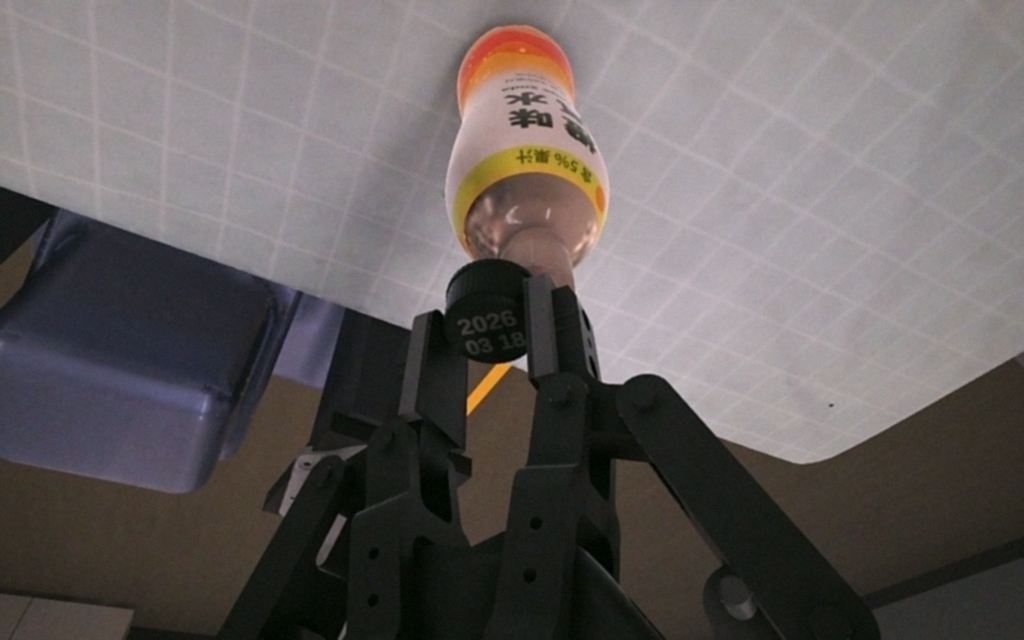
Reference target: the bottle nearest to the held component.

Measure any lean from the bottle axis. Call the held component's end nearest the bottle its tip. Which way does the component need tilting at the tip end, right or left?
Left
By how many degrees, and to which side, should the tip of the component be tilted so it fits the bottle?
4.3° to the left
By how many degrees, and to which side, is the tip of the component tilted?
4.3° to the right
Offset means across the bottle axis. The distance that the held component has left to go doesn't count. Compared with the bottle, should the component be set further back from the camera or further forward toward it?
Further back
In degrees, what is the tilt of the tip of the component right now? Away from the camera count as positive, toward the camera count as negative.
+3.5°
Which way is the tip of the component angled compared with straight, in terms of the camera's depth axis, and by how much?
Away from the camera, 3.5°
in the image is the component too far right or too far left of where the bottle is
too far left
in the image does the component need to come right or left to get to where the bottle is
right
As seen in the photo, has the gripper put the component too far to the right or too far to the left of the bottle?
It has put it too far to the left.
